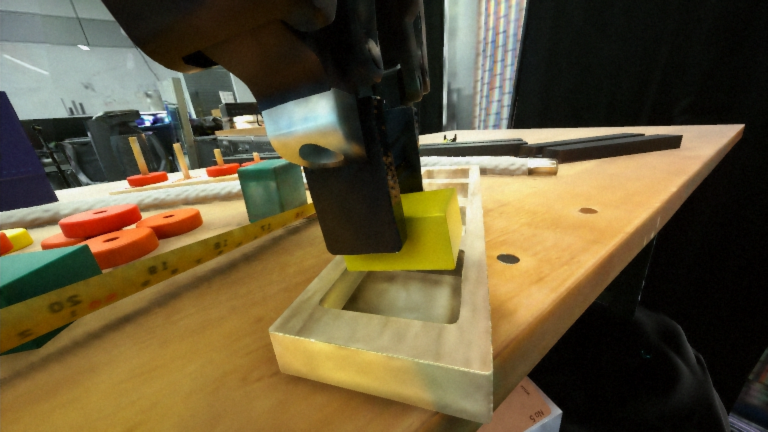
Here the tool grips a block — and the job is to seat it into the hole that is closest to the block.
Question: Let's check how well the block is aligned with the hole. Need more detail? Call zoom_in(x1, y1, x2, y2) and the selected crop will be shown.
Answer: zoom_in(280, 140, 560, 420)
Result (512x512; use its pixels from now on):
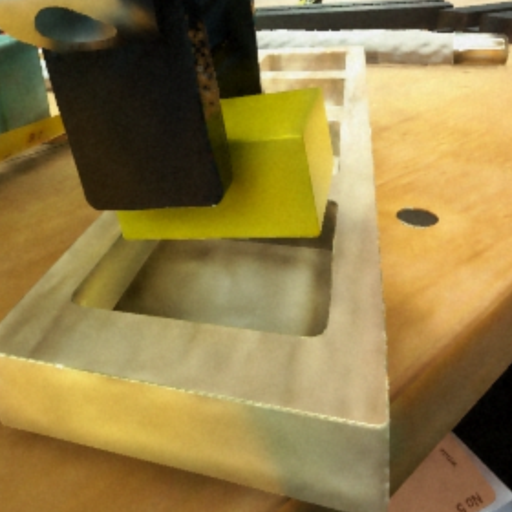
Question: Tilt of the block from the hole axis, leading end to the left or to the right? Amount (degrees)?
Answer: 7° right
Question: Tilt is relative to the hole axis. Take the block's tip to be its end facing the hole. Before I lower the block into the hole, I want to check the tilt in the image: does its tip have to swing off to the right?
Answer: No
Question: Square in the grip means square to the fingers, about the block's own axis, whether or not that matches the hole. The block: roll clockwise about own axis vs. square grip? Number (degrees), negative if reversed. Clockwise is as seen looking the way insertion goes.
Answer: 1
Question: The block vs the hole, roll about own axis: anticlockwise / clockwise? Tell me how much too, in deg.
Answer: 1° clockwise
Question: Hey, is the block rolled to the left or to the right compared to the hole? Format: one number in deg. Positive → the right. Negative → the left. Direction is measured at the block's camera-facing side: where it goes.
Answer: -1
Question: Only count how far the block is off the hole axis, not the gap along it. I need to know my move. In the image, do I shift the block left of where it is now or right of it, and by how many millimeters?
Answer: Left of it, 3.6 mm
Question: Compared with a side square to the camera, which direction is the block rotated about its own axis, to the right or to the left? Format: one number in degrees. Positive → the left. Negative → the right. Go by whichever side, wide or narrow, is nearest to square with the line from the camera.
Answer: 19
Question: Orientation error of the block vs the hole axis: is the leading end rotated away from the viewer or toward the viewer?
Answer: toward
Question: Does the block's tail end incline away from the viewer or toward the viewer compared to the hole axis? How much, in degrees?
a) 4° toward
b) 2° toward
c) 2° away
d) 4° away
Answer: d
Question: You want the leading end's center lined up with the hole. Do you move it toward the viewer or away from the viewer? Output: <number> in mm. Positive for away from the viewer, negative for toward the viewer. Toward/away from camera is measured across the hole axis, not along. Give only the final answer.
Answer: -4.7
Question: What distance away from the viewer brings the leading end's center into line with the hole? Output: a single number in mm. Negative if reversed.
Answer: -4.7
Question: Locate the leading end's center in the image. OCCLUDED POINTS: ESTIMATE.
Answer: [236, 200]
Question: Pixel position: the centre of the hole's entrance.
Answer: [219, 245]
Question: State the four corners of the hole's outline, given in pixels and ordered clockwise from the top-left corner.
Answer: [157, 189], [338, 200], [326, 343], [64, 303]
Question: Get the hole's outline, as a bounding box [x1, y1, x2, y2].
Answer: [64, 189, 338, 343]
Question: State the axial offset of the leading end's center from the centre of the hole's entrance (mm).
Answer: 6.1
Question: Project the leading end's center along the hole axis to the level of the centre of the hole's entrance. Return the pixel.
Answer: [238, 230]
